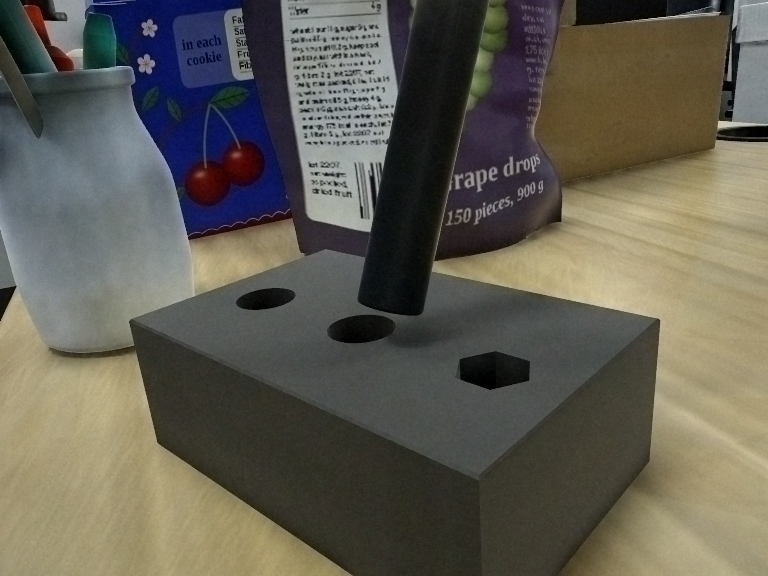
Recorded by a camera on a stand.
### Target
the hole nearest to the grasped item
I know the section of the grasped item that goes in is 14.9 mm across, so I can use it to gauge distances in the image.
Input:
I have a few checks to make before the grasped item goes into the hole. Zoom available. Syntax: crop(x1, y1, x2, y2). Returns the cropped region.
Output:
crop(200, 70, 530, 400)
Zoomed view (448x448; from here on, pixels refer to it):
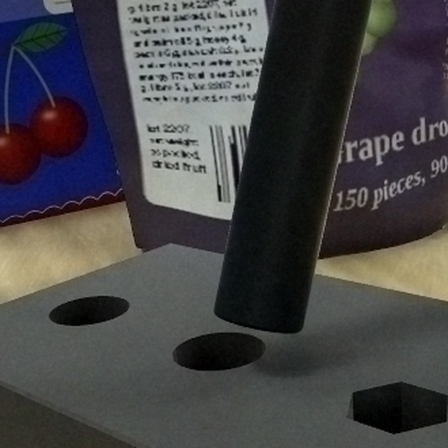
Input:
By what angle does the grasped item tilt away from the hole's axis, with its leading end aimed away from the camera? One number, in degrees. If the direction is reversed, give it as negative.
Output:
-12
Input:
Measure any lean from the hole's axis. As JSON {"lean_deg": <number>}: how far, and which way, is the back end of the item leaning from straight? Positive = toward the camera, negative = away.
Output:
{"lean_deg": -12}
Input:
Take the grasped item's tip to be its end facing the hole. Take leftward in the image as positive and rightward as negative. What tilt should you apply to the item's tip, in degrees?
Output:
-16°
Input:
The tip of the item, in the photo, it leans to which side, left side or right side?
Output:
left
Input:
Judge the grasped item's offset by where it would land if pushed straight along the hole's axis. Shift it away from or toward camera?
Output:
Away
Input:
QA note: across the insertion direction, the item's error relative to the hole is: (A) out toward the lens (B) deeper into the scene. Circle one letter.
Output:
A
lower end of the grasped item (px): (257, 322)
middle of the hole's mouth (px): (218, 350)
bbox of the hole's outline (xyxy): [171, 332, 266, 371]
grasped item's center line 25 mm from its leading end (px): (288, 171)
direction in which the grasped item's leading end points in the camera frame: [-0.20, 0.97, 0.13]
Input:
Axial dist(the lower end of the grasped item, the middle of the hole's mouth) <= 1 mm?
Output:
no
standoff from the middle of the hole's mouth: 0.74 cm
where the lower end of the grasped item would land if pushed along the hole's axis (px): (260, 364)
